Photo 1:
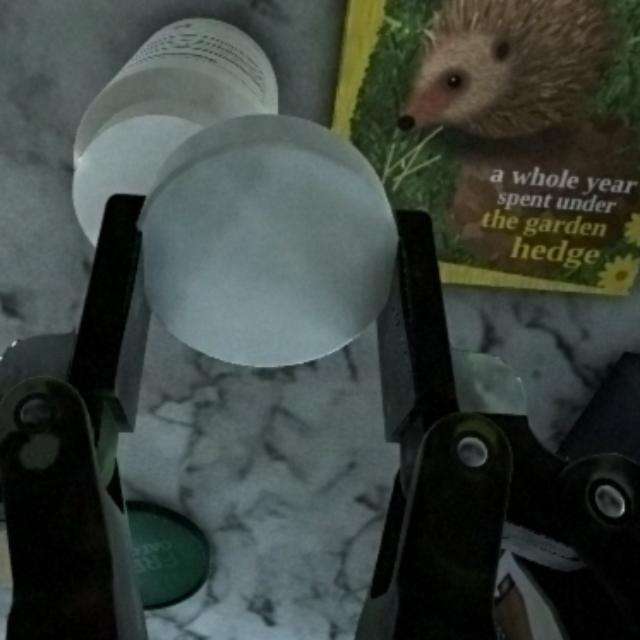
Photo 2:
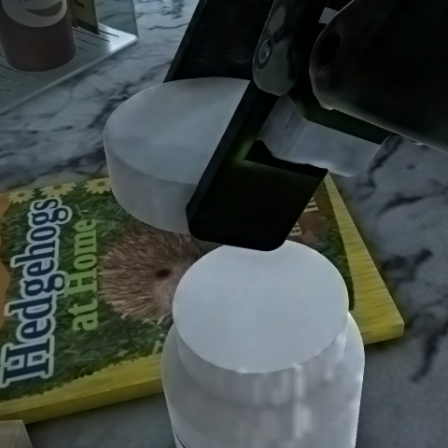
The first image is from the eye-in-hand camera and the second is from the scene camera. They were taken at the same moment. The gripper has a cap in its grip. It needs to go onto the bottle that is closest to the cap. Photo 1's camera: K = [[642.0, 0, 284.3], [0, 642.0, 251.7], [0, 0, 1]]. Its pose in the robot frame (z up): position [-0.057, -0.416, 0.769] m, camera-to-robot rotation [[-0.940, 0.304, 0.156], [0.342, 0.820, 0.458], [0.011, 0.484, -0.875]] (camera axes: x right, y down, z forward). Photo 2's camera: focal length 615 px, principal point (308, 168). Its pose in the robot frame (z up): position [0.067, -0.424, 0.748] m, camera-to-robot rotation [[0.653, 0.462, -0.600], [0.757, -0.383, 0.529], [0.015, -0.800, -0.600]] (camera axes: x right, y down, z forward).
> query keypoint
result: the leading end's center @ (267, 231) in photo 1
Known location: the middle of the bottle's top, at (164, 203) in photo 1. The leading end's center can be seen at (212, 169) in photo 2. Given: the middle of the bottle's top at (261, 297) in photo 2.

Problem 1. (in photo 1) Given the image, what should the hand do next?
Tilt the cap's rear end 2° nearer to the camera, pivoting on its leading end. Move the cap 21.9 mm to the left and 9.4 mm further from the camera. Then guide it straight on.
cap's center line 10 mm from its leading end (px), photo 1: (266, 258)
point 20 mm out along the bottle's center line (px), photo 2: (258, 235)
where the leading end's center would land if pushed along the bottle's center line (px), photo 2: (219, 236)
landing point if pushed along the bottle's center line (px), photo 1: (268, 186)
